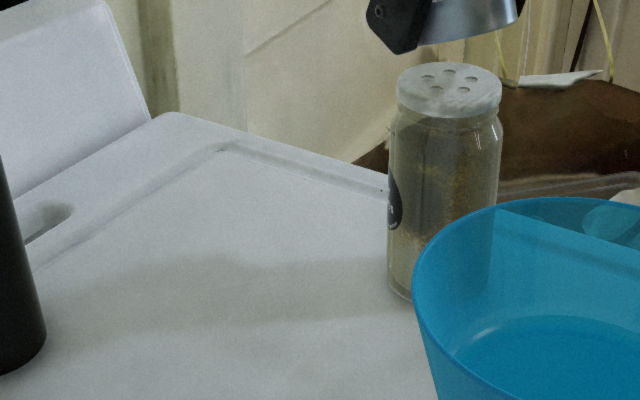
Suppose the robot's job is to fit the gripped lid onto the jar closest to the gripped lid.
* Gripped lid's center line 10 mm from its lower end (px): (450,5)
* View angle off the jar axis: 66°

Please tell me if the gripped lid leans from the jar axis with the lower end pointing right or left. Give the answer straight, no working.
Right
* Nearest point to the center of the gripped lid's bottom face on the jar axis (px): (452,35)

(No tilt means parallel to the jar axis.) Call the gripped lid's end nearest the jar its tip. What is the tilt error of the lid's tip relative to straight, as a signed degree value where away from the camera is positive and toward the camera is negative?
-15°

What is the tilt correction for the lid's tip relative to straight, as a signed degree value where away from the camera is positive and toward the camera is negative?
+15°
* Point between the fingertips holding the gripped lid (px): (440,26)
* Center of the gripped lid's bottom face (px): (455,33)
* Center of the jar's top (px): (449,81)
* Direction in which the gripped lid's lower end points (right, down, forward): [0.21, 0.95, 0.25]
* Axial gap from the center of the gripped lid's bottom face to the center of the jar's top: 18.0 mm
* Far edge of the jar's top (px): (450,60)
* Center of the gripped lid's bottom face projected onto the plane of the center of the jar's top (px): (452,79)
